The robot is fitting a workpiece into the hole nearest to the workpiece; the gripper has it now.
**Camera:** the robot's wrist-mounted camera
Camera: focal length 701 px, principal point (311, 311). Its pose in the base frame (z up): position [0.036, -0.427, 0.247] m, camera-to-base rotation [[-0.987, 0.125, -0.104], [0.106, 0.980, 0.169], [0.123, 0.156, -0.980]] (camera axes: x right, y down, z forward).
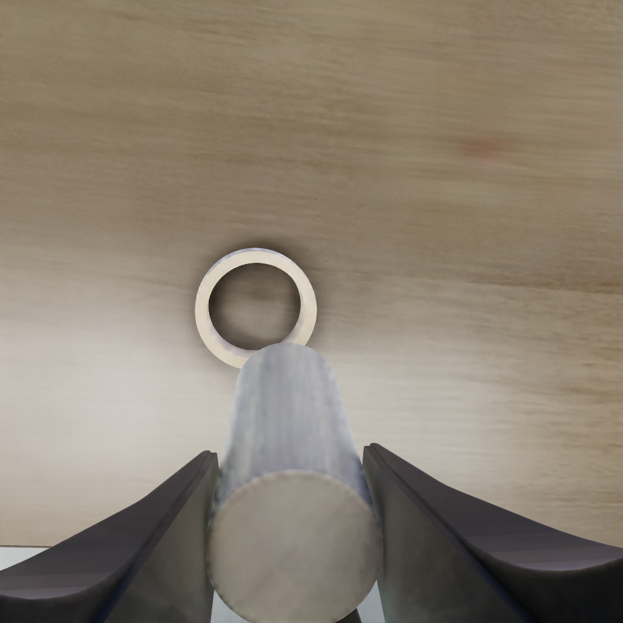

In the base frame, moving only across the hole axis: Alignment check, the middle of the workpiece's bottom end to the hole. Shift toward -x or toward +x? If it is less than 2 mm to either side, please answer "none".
+x

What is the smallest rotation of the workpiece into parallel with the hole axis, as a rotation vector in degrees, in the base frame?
[2, -4, 0]

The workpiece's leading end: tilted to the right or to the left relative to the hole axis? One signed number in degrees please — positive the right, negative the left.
4.0

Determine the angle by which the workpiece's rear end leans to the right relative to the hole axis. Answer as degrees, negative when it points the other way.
-4.0

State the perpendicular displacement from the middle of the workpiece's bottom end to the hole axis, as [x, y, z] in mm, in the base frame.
[4.8, -18.4, 0.0]

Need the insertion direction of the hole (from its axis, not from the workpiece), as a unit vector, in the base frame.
[0.00, 0.00, -1.00]

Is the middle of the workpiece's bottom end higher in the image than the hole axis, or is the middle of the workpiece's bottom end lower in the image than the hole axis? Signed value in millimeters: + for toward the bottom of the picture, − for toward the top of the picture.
17.7

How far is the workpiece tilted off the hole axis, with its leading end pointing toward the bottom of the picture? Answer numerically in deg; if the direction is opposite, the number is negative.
-2.0

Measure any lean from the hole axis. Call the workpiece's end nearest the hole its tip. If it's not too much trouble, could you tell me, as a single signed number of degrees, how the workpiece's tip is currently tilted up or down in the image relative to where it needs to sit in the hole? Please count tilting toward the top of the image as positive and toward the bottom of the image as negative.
+2.0°

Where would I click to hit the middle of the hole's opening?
(256, 311)

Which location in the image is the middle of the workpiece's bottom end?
(286, 391)

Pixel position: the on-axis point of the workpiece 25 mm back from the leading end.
(288, 421)

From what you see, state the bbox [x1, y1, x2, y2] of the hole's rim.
[207, 262, 305, 359]

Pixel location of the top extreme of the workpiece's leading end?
(286, 341)

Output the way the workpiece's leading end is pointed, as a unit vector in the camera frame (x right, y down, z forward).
[-0.05, -0.19, 0.98]

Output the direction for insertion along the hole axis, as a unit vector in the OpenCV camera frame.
[-0.12, -0.16, 0.98]

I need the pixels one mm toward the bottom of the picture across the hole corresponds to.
3.0

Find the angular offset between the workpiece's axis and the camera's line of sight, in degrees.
17.5

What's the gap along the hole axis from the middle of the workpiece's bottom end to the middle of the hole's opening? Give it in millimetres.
Can't tell exactly from nearly end-on: roughly 26 to 50 mm. A look from the side would settle it.

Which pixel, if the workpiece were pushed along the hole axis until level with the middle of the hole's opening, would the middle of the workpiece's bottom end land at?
(277, 362)

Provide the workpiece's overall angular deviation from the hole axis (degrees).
4.5
